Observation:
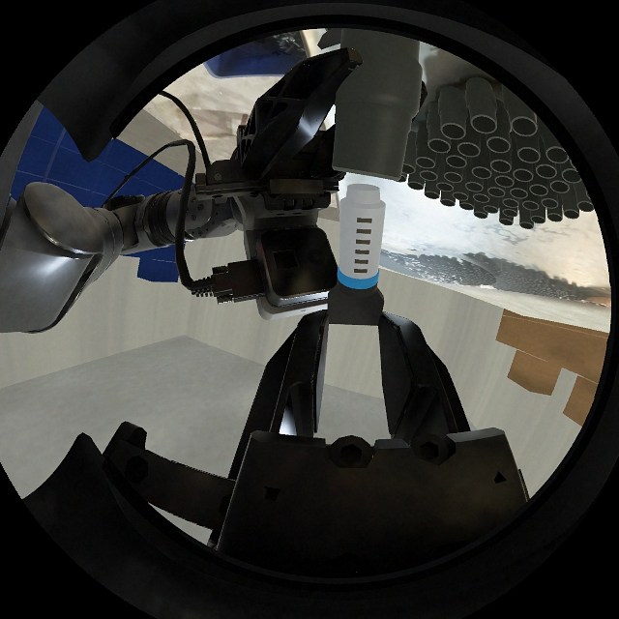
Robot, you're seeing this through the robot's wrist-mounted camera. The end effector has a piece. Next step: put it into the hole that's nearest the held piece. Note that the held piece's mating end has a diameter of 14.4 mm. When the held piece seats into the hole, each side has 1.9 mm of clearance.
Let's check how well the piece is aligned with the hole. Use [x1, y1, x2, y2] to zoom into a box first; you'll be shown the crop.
[250, 150, 450, 350]
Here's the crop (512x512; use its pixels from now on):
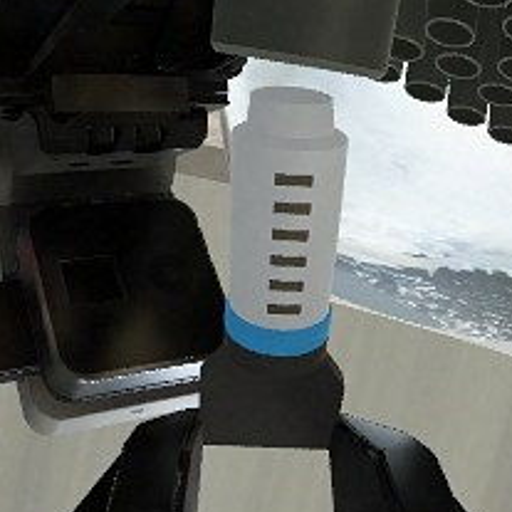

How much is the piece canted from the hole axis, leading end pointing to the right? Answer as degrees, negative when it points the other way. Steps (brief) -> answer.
Leading end at (291, 94)
50 mm back along its center line: (269, 404)
If it were straight, that would be at (236, 426)
The difference has a component of 29.2 px to the right
At about 6.22 px/mm, that's 29.2 / 6.22 = 4.7 mm
Its rear end leans asin(4.7 / 50) = 5° that way, so its leading end points to the left
Answer: -5

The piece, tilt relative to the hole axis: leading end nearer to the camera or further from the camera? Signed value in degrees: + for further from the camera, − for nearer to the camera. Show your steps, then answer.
Leading end at (291, 94)
50 mm back along its center line: (269, 404)
If it were straight, that would be at (236, 426)
The difference has a component of 23.8 px further from the camera
At about 3.62 px/mm, that's 23.8 / 3.62 = 6.6 mm
Its rear end leans asin(6.6 / 50) = 8° that way, so its leading end points nearer to the camera
Answer: -8

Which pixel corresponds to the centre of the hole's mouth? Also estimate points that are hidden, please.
(298, 61)

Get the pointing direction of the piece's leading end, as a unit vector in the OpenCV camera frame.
[-0.05, -0.74, -0.67]

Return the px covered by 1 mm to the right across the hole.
8.5

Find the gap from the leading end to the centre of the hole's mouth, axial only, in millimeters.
4.2

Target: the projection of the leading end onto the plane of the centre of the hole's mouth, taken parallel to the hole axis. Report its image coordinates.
(296, 61)
